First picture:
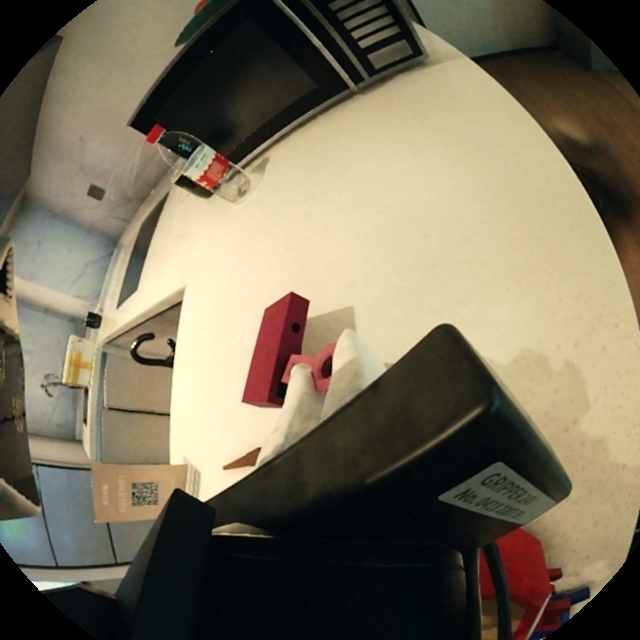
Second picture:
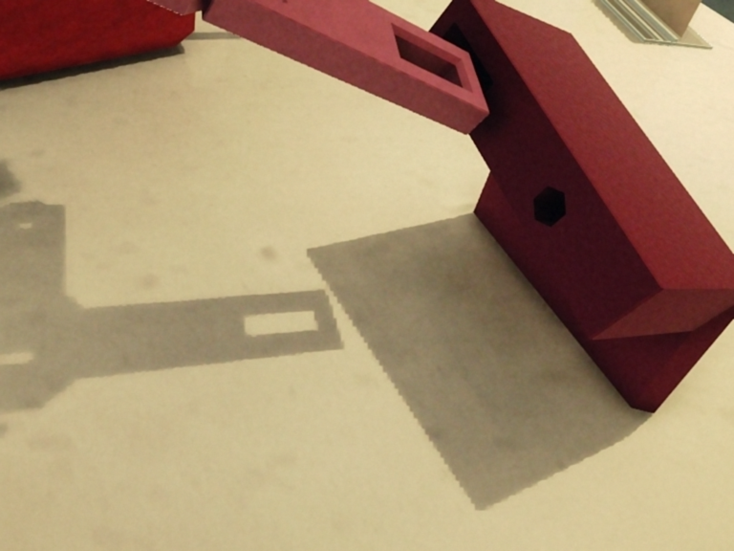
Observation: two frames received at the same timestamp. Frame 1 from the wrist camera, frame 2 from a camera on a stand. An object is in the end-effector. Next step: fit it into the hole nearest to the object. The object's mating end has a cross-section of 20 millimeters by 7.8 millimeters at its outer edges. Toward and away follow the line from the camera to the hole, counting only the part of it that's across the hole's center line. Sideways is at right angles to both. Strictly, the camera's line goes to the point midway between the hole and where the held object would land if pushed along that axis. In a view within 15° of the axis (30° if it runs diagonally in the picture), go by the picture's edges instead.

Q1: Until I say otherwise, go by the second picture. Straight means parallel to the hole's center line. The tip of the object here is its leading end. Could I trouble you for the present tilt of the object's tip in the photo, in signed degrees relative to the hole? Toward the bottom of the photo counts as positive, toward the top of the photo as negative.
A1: +8°

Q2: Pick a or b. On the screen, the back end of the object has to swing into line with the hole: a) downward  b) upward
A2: a

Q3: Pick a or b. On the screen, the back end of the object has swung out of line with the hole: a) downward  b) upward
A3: b

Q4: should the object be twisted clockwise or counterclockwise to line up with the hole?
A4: counterclockwise

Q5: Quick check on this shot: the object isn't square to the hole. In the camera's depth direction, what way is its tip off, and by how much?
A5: Toward the camera, 11°

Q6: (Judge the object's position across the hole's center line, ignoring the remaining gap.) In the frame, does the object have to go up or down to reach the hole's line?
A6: It has to go up in the frame.

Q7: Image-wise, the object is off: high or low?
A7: Low

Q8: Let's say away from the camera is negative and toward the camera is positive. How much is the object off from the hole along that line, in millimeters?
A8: +8.1 mm

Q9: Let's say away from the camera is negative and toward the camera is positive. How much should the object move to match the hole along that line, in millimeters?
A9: -8.1 mm

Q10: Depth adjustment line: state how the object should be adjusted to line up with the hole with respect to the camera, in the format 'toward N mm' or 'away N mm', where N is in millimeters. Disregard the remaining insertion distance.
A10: away 8.1 mm
